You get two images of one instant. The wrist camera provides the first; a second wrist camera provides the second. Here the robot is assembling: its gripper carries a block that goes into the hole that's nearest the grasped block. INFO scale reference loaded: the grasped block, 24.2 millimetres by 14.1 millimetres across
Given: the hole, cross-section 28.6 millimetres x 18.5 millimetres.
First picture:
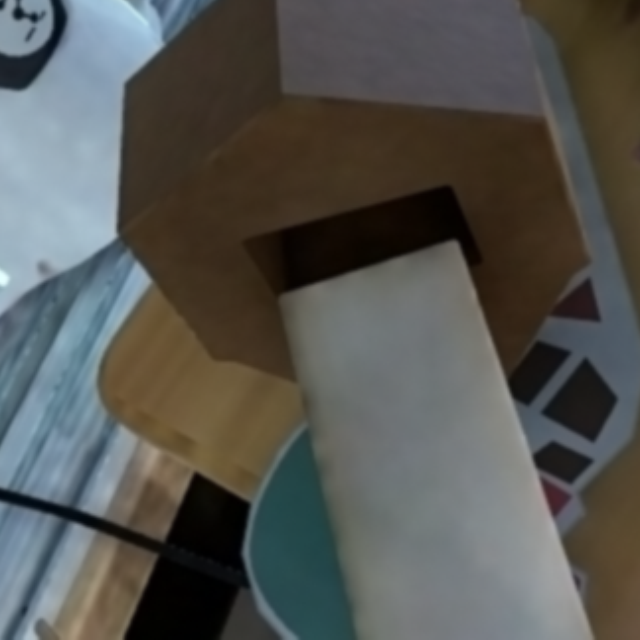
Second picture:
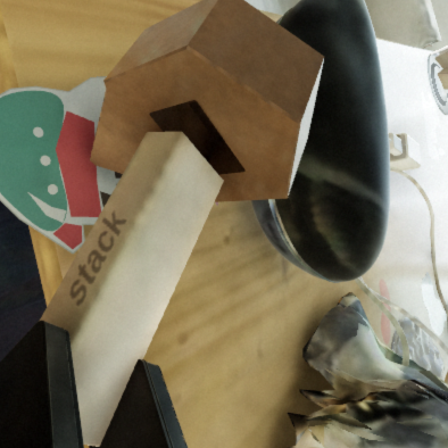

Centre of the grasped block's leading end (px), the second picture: x=186, y=156
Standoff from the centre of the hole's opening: 4.9 mm
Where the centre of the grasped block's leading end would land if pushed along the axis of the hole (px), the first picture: x=372, y=259
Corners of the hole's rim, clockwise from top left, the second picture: x=148, y=113, x=195, y=99, x=246, y=171, x=199, y=176
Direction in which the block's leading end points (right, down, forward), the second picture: [0.42, -0.84, 0.36]

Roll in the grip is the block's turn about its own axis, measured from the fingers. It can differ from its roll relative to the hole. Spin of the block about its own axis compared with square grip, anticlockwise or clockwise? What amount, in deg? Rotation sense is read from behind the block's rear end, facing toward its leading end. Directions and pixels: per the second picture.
Clockwise, 9°
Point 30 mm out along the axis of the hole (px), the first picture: x=387, y=457

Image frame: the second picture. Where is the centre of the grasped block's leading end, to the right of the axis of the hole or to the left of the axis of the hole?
Left

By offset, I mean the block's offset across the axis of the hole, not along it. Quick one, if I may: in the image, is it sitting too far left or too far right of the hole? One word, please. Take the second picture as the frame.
left

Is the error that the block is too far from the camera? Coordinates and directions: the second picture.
Yes

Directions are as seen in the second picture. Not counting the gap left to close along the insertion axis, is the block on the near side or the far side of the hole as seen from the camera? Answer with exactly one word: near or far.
far
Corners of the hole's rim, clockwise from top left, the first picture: x=239, y=240, x=450, y=183, x=484, y=263, x=287, y=314
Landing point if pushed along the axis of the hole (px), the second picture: x=193, y=144
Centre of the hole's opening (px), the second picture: x=197, y=142

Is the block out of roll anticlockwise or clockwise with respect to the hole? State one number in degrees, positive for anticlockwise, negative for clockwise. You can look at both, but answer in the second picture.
-6
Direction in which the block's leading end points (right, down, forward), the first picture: [-0.26, -0.75, 0.61]
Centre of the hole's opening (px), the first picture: x=365, y=252
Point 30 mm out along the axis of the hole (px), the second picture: x=153, y=224
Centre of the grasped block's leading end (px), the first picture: x=376, y=290

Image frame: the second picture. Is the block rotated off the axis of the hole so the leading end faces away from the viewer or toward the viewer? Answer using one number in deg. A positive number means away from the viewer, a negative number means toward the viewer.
-10

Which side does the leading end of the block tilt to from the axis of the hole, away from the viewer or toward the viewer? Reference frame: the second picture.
Toward
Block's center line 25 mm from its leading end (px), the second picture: x=148, y=231

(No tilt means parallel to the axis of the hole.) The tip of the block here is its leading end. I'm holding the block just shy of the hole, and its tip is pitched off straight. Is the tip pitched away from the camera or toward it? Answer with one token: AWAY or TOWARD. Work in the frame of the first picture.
TOWARD
